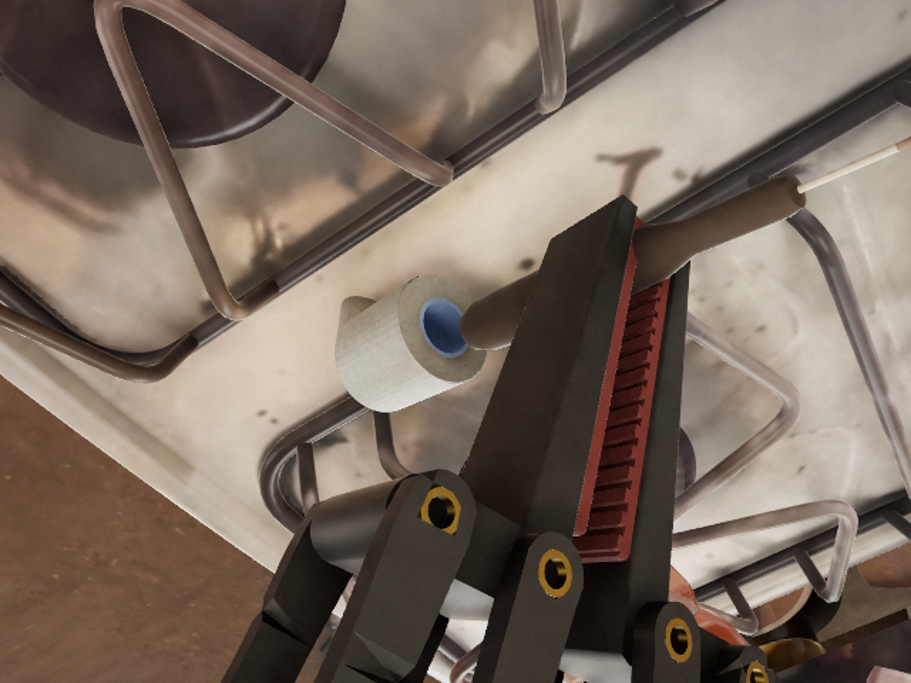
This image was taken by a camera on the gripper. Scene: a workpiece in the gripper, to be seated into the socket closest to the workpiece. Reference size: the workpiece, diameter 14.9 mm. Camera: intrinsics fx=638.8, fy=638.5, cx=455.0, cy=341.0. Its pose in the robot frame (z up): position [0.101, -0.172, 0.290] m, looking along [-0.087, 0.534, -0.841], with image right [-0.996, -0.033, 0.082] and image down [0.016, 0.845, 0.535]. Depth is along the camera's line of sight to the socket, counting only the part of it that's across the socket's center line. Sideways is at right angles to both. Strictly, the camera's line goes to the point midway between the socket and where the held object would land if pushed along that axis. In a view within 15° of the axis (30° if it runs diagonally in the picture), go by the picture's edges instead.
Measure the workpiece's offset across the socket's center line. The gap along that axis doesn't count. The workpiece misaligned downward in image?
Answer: Yes
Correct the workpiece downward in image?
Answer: No
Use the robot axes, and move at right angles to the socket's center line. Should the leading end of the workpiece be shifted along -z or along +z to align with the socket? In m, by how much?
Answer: -z, 0.004 m
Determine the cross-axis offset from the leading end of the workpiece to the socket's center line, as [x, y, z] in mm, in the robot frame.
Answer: [0.2, -3.3, -4.3]
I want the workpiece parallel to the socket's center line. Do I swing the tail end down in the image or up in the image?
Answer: up
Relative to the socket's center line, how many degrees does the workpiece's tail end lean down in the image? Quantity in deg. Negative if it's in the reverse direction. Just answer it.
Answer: 2
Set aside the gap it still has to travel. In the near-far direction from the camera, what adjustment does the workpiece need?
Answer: Move it farther from the camera.
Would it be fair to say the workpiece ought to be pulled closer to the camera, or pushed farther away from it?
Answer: pushed
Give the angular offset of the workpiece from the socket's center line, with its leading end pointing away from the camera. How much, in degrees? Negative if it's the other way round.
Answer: 8
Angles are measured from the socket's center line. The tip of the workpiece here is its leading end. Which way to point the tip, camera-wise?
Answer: Toward the camera.
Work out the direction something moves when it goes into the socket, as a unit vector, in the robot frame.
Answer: [0.58, 0.66, -0.48]
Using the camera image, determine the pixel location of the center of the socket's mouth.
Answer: (445, 327)
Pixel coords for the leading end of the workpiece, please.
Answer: (474, 330)
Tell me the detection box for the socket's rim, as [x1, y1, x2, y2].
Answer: [423, 301, 466, 353]
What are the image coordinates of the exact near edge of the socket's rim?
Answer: (427, 336)
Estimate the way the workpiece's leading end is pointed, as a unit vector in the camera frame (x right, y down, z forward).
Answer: [-0.56, 0.24, 0.80]
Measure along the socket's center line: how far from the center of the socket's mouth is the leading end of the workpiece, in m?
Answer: 0.013 m
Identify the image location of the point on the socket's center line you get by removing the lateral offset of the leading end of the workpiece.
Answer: (472, 313)
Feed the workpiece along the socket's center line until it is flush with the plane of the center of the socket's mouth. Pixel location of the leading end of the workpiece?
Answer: (446, 343)
